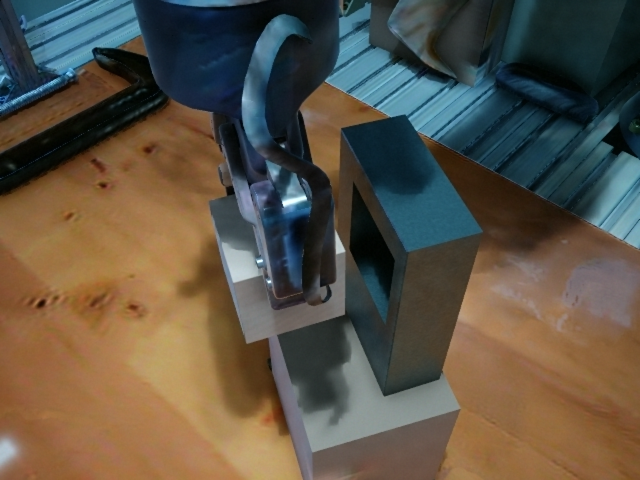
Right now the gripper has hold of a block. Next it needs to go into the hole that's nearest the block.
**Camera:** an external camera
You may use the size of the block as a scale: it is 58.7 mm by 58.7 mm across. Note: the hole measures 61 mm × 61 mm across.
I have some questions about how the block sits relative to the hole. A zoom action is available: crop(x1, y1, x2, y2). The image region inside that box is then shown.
crop(170, 50, 530, 410)
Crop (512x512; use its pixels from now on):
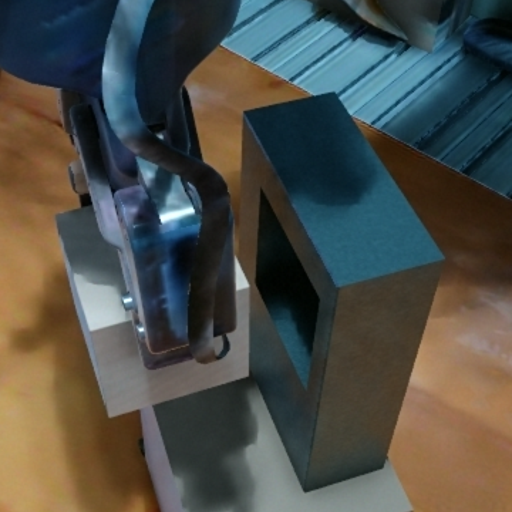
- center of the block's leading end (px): [224, 278]
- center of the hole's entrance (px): [283, 290]
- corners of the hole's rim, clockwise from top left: [260, 186], [319, 299], [306, 392], [255, 283]
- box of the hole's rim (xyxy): [255, 186, 319, 392]
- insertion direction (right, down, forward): [0.95, -0.24, 0.21]
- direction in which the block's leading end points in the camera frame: [0.95, -0.26, 0.19]
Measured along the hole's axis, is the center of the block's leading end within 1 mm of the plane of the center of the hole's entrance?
no
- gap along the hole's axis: 22 mm
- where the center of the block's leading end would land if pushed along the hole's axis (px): [277, 264]
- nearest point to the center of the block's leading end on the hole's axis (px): [231, 304]
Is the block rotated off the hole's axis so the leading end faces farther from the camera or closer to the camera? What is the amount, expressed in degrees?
closer, 1°
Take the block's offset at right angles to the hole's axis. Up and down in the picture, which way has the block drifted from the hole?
Up
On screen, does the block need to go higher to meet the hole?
No
